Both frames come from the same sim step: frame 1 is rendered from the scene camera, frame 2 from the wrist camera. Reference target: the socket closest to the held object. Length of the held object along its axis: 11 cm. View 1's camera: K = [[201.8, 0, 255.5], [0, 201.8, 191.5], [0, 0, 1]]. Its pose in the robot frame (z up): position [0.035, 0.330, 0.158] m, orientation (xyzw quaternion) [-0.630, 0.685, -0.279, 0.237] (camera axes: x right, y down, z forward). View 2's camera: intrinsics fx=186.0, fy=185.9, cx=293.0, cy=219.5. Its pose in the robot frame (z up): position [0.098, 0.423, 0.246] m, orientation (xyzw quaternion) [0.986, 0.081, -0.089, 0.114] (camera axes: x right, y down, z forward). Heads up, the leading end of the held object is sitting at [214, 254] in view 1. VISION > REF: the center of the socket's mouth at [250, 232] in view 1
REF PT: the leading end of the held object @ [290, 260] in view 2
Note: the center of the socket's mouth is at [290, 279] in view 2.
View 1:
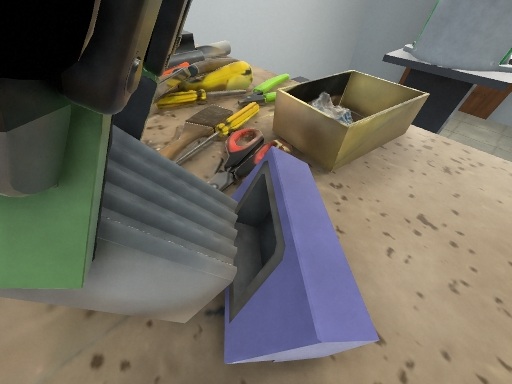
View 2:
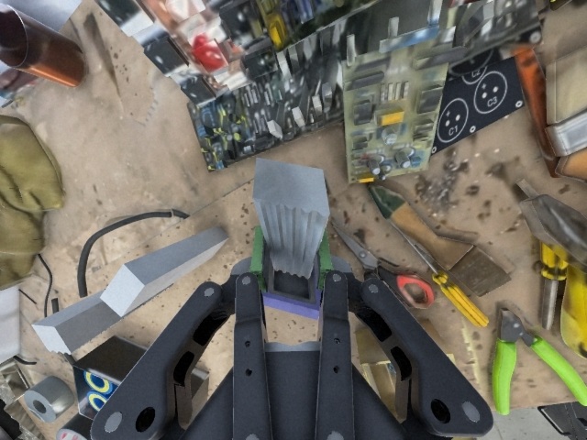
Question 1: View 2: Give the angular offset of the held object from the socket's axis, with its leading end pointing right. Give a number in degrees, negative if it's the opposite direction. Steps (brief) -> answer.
Leading end at [290, 260]
50 mm back along its center line: [290, 238]
If it were straight, that would be at [291, 225]
The difference has a component of 0.8 px left
At about 1.3 px/mm, that's 0.8 / 1.3 = 0.6 mm
Its rear end leans asin(0.6 / 50) = 1° that way, so its leading end points right
So: 1

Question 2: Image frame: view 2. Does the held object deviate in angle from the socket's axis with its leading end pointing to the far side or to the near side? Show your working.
If it were straight, the held object would be seen about 33° from end-on
It's seen about 19° from end-on
Its rear end leans 33 - 19 = 14° to the near side, so its leading end points to the far side
So: far side

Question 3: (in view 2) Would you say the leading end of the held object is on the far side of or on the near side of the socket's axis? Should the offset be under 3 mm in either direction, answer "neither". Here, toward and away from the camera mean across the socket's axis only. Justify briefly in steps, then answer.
View 2: leading end at [290, 260], socket at [290, 279]
View 1: leading end at [214, 254], socket at [250, 232]
Let g be the gap along the axis, d the offset away from view 2's camera, and s the offset to the right in view 2
s ≈ -0.1 mm
In view 2 it looks 17.9 mm out along the axis: 0.46 g + 0.89 d = 17.9
In view 1 it looks 12.0 mm out along the axis: 0.88 g + 0.31 d + 0.37 s = 12.0
Solving: g = 8.1 mm, d = 15.9 mm
So: far side
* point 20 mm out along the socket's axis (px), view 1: [201, 219]
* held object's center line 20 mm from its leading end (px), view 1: [168, 237]
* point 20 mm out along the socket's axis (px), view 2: [290, 268]
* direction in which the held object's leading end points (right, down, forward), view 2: [0.00, 0.51, 0.86]
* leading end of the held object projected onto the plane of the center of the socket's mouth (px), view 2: [290, 264]
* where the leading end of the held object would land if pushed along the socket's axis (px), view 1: [231, 258]
